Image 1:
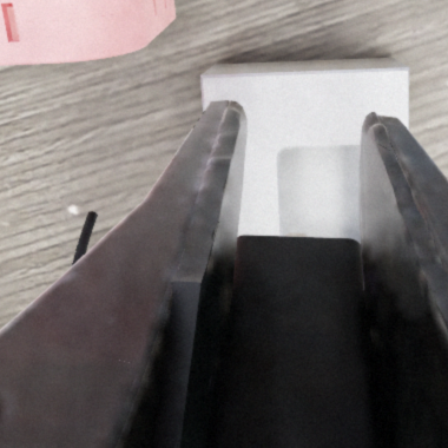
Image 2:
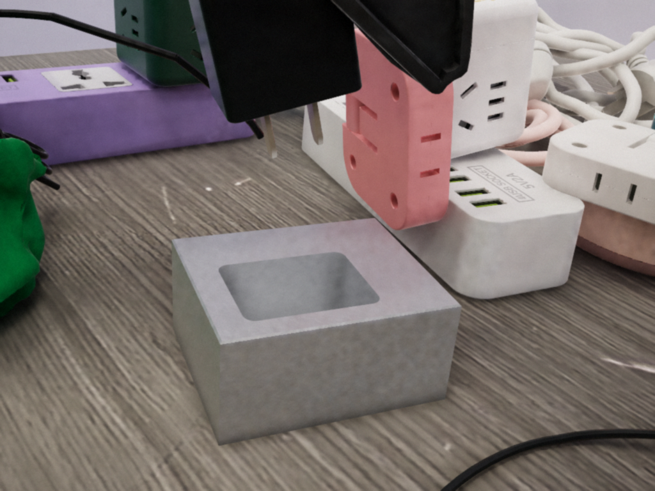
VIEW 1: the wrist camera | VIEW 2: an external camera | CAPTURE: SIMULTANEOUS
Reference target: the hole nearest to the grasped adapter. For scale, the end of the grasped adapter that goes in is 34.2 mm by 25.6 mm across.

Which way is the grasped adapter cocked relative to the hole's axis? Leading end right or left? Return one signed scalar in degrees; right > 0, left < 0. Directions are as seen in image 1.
1
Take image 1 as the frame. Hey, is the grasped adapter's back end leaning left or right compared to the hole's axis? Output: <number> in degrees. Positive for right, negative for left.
-1
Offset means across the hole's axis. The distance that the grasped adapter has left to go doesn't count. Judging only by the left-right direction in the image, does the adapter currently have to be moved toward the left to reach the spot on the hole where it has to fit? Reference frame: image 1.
No
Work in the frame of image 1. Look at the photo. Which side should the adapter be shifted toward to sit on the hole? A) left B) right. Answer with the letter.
B
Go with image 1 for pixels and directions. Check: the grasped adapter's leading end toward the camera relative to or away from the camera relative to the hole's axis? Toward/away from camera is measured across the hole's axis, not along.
toward
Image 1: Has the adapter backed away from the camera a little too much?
No
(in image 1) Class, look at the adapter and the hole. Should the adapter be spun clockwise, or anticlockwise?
anticlockwise
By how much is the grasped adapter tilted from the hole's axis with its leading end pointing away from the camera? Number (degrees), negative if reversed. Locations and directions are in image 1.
-14
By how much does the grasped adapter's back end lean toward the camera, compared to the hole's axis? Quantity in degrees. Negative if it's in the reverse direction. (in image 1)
-14
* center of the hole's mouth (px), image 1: [331, 212]
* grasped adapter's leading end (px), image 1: [295, 258]
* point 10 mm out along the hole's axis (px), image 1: [333, 223]
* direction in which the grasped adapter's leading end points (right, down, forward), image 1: [0.03, -0.46, 0.89]
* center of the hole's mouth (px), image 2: [297, 283]
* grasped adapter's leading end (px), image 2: [295, 149]
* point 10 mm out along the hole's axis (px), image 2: [300, 251]
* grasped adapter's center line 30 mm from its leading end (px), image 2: [274, 37]
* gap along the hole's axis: 35.3 mm
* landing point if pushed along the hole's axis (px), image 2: [288, 266]
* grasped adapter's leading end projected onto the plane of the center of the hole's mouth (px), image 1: [296, 210]
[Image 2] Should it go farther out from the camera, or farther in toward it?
Farther in toward the camera, 9.3 mm.
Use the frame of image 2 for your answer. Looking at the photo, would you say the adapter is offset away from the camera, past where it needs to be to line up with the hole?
Yes
